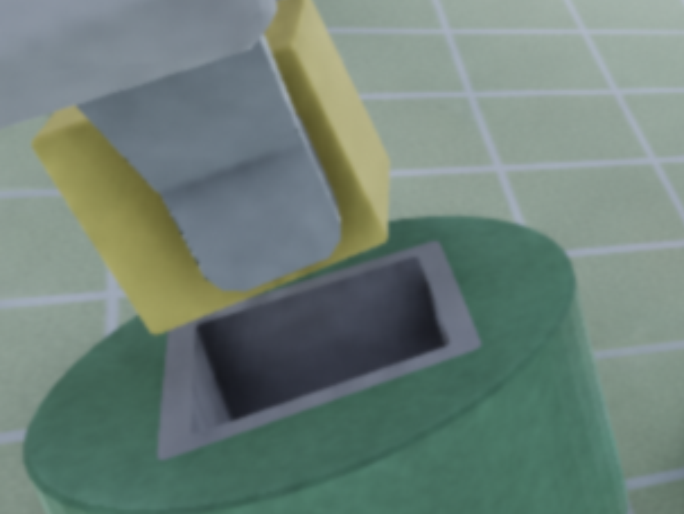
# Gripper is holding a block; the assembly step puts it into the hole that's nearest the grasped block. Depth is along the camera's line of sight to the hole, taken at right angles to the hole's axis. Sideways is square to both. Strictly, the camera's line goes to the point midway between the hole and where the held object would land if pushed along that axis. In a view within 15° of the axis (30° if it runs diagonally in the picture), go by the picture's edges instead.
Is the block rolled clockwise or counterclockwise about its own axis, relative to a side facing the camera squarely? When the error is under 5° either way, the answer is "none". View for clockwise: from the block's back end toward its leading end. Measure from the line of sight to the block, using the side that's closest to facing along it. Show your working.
Across its leading end, its midline runs from [172, 286] to [391, 199]
Square to the camera, that would run from [170, 297] to [388, 189]
So it's rolled about 15° clockwise
Final answer: Clockwise
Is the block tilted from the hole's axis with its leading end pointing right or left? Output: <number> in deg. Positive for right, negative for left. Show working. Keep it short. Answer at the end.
Leading end at [283, 241]
10 mm back along its center line: [254, 189]
If it were straight, that would be at [264, 185]
The difference has a component of 10.9 px left
At about 7.15 px/mm, that's 10.9 / 7.15 = 1.5 mm
Its back end leans asin(1.5 / 10) = 9° that way, so its leading end points right
Final answer: 9
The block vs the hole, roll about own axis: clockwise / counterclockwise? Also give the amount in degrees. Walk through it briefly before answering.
Across its leading end, its midline runs from [172, 286] to [391, 199]
Matched to the hole, that would run from [170, 292] to [390, 194]
So it's rolled about 7° clockwise
Final answer: Clockwise, 7°
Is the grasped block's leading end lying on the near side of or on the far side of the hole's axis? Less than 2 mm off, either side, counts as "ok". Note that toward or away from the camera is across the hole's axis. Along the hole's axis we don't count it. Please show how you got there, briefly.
Leading end at [283, 241], hole at [317, 334]
Gap along the axis ≈ 12.8 mm
Pushed straight in, it lands at [307, 310]
Its miss has a component of 26.5 px to the far side
Scale that way ≈ 2.7 px/mm
Offset = 26.5 / 2.7 = 9.8 mm
Final answer: Far side
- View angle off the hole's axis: 64°
